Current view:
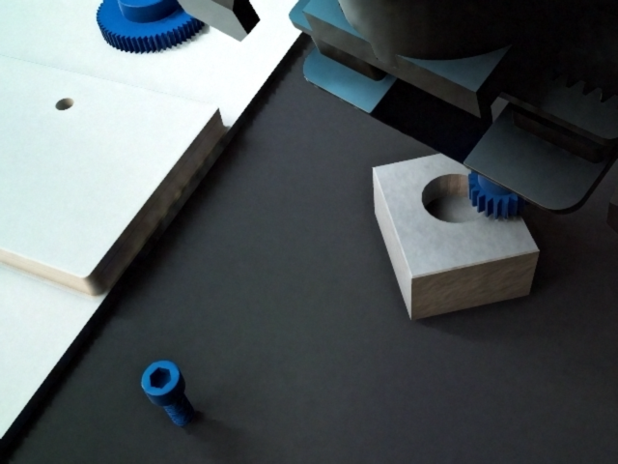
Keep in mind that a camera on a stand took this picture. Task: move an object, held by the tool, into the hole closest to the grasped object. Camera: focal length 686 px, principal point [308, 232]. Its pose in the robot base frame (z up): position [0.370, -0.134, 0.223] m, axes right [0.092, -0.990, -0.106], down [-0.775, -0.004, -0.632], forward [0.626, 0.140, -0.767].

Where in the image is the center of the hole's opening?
[455, 197]
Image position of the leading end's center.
[499, 193]
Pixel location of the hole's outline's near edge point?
[451, 223]
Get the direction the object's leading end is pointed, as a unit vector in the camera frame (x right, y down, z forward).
[0.22, 0.51, 0.83]
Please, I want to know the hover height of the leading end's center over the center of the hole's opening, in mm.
3.6
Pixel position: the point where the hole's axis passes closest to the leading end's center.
[455, 191]
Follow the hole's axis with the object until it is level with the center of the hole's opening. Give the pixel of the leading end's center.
[498, 200]
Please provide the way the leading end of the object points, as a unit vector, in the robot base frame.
[0.15, -0.10, -0.98]
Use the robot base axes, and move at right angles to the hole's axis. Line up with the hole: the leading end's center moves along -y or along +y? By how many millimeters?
15.9 mm +y
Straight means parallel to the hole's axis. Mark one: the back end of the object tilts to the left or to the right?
left
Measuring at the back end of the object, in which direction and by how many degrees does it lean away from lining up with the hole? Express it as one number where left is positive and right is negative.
+4.4°
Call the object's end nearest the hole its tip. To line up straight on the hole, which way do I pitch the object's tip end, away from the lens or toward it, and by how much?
Toward the lens, 9.2°
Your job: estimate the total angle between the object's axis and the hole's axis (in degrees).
10.2
